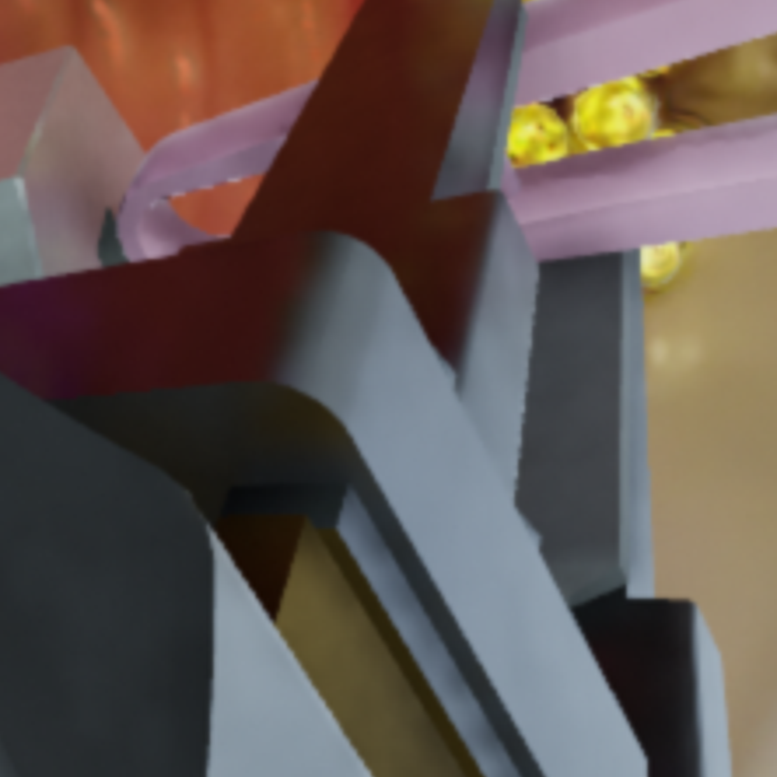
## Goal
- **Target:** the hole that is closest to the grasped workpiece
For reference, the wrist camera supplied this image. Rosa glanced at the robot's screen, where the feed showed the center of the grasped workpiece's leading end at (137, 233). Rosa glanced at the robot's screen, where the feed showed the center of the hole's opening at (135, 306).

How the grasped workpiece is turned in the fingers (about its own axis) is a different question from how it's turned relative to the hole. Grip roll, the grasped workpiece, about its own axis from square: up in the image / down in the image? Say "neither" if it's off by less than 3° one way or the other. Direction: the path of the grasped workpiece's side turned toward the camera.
neither
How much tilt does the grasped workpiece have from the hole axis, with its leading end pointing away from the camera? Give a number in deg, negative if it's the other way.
17
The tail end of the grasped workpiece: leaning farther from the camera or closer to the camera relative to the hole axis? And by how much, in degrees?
Closer, 17°
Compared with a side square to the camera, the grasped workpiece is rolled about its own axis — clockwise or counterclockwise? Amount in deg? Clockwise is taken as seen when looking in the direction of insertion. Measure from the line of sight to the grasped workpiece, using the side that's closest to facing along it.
Counterclockwise, 32°
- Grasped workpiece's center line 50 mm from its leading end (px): (540, 133)
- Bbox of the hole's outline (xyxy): [96, 202, 169, 411]
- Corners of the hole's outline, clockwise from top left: (107, 202), (169, 354), (163, 411), (96, 251)
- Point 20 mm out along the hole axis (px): (290, 269)
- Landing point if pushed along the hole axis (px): (115, 238)
